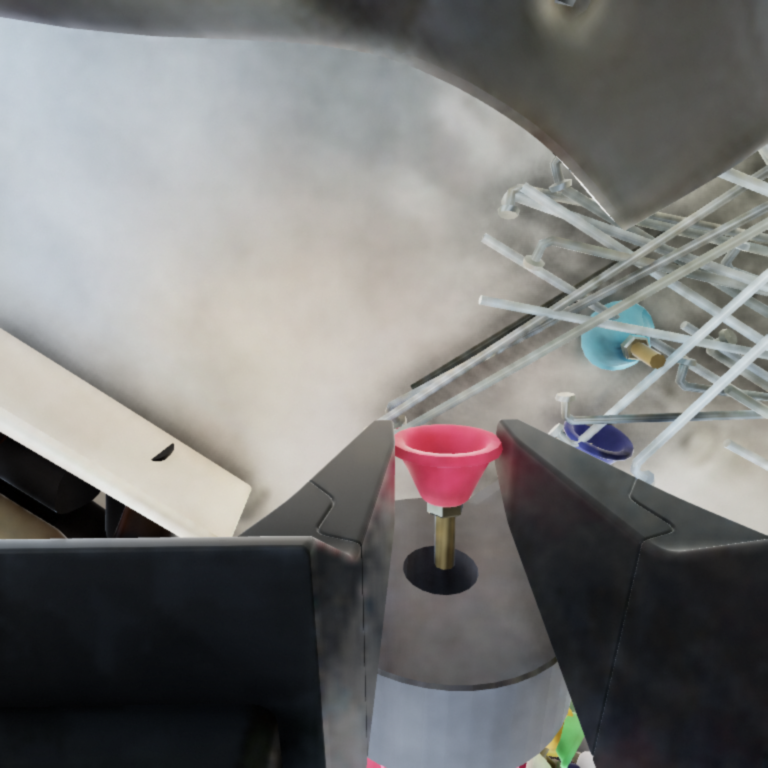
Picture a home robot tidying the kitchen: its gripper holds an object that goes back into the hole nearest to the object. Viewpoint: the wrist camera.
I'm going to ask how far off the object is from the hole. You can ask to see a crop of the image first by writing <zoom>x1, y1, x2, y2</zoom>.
<zoom>310, 350, 580, 620</zoom>
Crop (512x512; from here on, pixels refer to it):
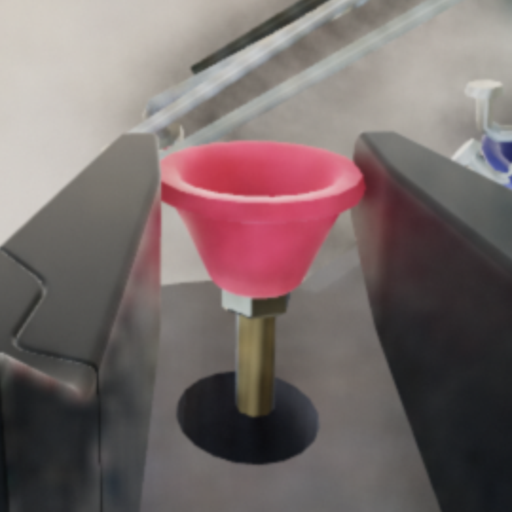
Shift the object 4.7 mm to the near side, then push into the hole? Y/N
No. That move goes the wrong way. Tilt the object's tail end 3 degrees right and 7 degrees to the near side, pivoting on its leading end. Move the object 4.7 mm to the far side. Then slide it straight in.
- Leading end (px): (255, 406)
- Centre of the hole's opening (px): (247, 414)
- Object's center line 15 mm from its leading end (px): (256, 283)
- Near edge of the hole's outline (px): (244, 464)
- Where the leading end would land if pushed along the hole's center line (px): (252, 441)
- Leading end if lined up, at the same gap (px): (249, 380)
